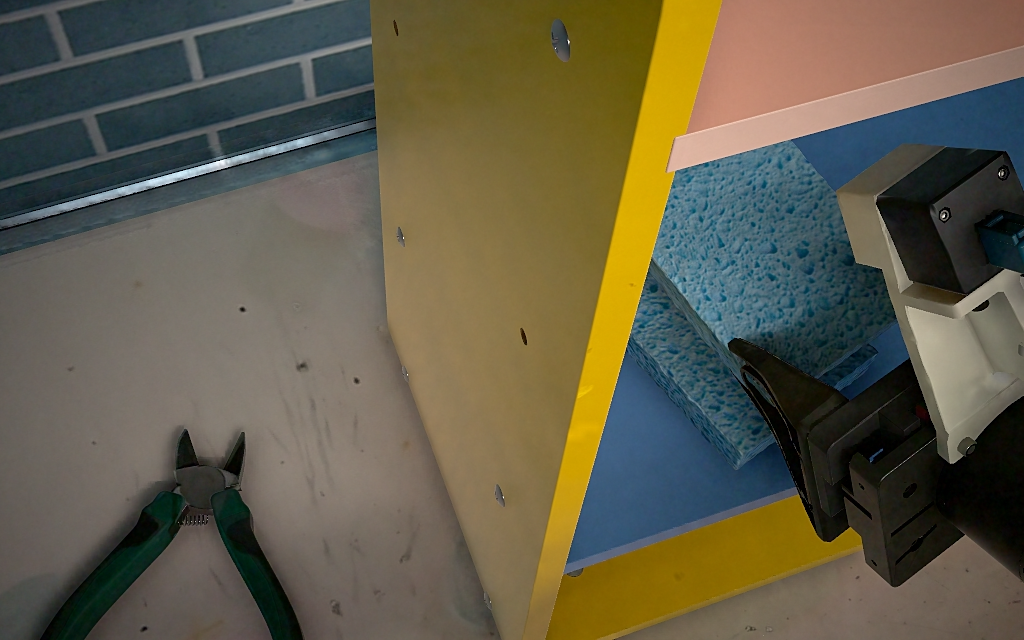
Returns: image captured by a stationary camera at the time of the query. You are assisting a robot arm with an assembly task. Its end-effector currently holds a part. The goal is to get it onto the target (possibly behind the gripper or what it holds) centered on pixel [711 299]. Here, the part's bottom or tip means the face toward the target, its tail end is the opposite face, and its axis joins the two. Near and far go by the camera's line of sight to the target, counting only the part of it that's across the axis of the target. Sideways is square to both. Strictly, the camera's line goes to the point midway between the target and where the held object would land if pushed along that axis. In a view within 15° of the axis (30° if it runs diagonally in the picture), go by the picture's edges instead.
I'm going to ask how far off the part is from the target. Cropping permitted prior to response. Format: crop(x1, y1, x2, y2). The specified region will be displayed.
crop(474, 50, 1024, 600)
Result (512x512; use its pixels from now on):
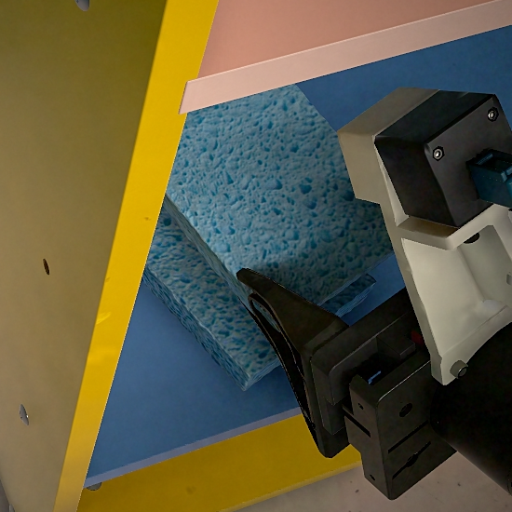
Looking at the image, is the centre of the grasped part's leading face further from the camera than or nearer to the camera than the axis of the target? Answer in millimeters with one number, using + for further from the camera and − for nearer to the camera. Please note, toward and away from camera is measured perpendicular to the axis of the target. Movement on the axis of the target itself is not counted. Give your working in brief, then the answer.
Bottom at (250, 182), target at (220, 232)
Gap along the axis ≈ 33.1 mm
Pushed straight on, it lands at (235, 222)
Its miss has a component of 13.8 px further from the camera
Scale that way ≈ 1.89 px/mm
Offset = 13.8 / 1.89 = 7.3 mm
Answer: 7.3
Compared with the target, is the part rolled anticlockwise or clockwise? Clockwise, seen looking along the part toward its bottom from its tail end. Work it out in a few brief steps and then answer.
Across its bottom, its midline runs from (163, 78) to (343, 292)
Matched to the target, that would run from (159, 81) to (347, 289)
So it's rolled about 2° clockwise
Answer: clockwise
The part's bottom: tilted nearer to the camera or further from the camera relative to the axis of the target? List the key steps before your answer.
If it were straight, the part would be seen about 35° from end-on
It's seen about 25° from end-on
Its tail end leans 35 - 25 = 10° nearer to the camera, so its bottom points further from the camera
Answer: further
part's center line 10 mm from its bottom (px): (254, 172)
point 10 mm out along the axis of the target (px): (225, 220)
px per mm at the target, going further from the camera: 1.9
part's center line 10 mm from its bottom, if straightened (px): (255, 168)
